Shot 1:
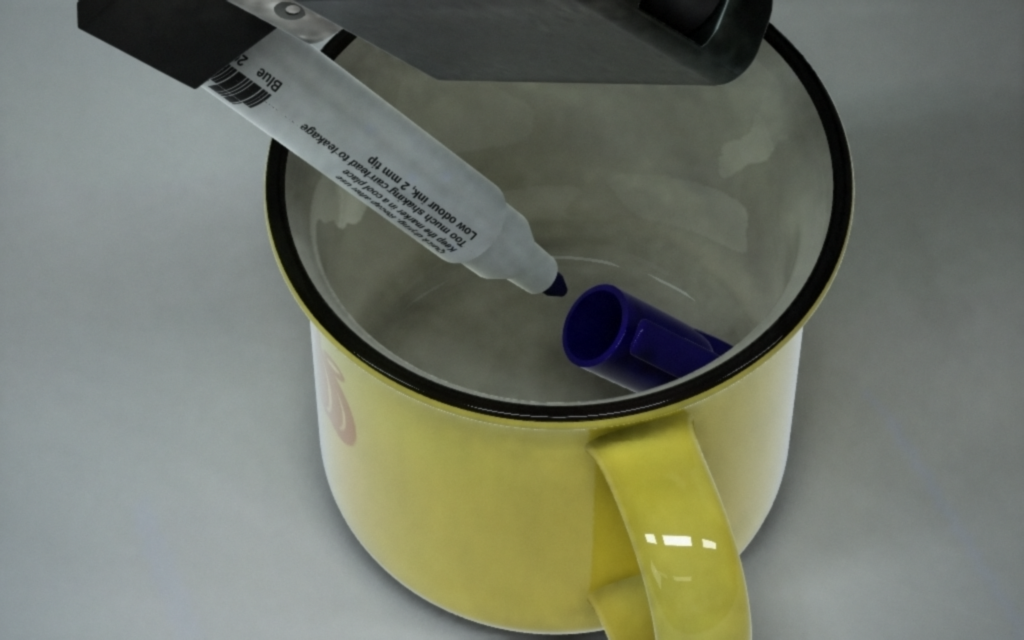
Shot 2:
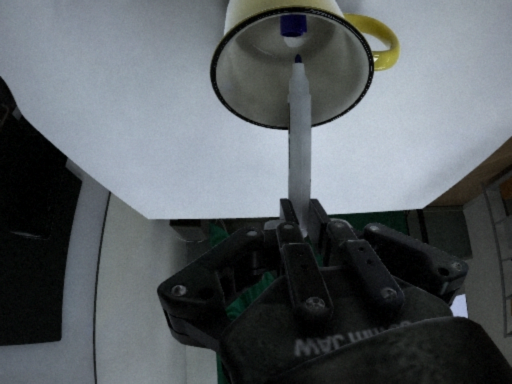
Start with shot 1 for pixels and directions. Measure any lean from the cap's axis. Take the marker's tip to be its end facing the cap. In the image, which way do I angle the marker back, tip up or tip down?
Tip up
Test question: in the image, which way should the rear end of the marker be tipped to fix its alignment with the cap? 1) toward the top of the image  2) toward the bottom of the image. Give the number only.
2
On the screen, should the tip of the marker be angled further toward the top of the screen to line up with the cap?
Yes
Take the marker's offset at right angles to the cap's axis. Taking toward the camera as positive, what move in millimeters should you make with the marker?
-6.4 mm
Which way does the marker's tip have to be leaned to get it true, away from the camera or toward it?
Toward
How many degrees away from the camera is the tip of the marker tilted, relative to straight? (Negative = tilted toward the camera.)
5°
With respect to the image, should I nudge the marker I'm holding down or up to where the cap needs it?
down
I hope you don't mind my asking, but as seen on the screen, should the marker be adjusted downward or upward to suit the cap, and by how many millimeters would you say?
Downward, 2.8 mm
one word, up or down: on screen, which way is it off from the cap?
up
